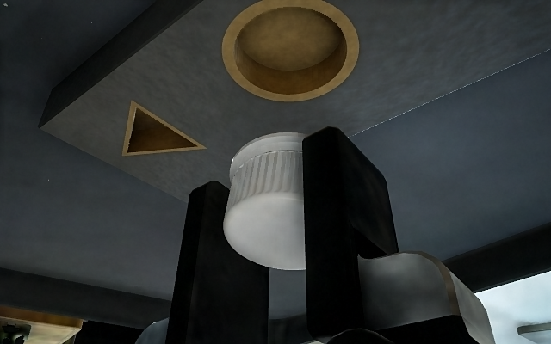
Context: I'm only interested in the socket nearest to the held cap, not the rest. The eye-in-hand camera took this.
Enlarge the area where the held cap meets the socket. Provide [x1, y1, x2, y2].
[110, 0, 450, 340]
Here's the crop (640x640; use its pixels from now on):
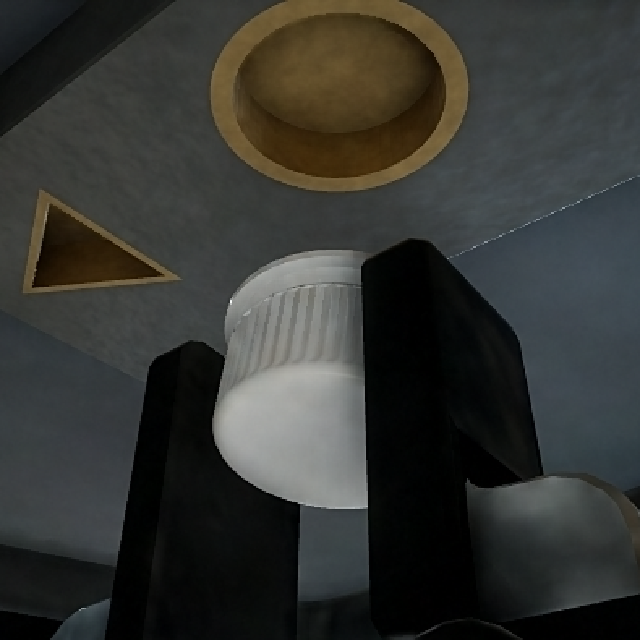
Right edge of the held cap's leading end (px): (459, 338)
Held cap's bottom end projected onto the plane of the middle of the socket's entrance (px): (336, 113)
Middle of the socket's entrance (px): (338, 104)
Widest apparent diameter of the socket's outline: 214 px
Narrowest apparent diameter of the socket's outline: 164 px

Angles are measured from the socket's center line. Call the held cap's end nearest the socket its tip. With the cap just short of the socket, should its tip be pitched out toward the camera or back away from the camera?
Out toward the camera

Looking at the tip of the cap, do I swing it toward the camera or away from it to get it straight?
Toward
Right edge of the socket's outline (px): (445, 100)
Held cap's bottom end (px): (341, 333)

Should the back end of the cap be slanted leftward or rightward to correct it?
It should be slanted rightward.

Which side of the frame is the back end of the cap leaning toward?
Left
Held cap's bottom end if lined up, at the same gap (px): (344, 326)
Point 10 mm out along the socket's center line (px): (340, 155)
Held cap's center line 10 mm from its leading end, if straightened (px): (343, 409)
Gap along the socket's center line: 37 mm
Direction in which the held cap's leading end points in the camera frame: [0.09, -0.73, 0.68]

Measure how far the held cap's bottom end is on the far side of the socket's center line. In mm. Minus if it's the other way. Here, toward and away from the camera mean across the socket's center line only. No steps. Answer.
2
